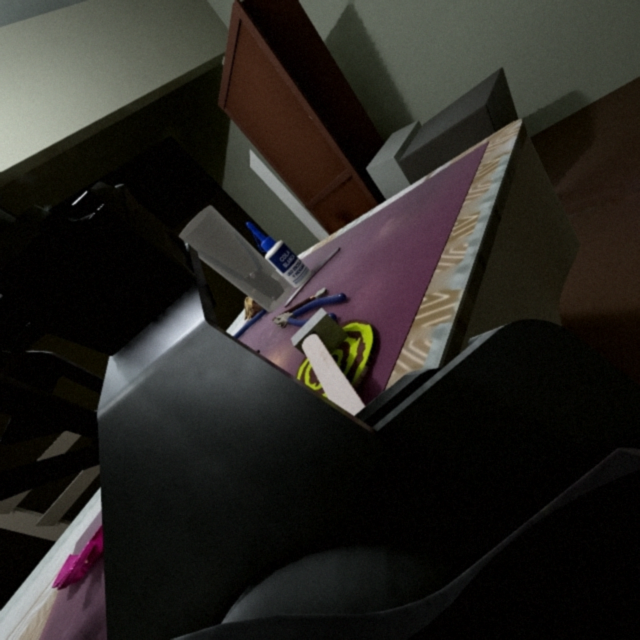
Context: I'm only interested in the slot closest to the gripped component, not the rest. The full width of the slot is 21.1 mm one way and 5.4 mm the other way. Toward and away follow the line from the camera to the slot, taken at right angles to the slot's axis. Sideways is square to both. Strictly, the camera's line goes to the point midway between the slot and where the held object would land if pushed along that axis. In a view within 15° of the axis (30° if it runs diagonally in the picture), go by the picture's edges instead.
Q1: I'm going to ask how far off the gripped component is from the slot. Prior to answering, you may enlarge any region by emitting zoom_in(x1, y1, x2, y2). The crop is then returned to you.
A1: zoom_in(270, 280, 370, 380)
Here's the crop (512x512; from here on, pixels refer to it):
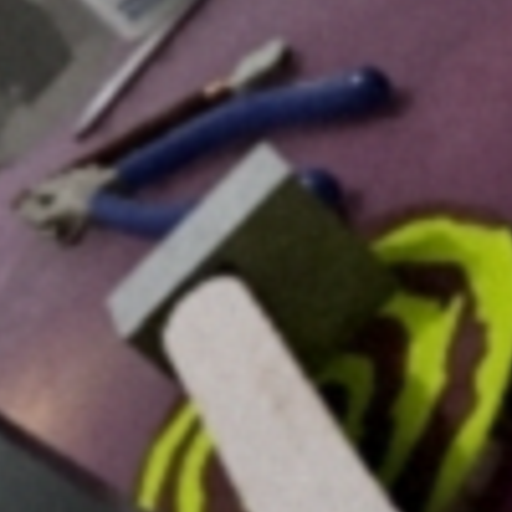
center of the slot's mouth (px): (199, 302)
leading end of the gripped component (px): (195, 298)
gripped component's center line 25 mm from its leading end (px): (232, 362)
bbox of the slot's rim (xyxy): [154, 258, 243, 346]
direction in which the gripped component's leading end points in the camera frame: [-0.32, -0.41, 0.86]
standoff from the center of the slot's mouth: 2.3 mm
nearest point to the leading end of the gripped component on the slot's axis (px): (201, 307)
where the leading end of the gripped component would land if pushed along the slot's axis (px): (193, 294)
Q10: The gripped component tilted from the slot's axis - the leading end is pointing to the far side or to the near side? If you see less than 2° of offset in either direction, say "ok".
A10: near side
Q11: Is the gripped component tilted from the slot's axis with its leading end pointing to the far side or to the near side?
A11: near side
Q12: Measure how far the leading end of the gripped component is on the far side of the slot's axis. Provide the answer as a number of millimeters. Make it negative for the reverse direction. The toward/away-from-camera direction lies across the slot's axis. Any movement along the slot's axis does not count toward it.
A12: -2.3
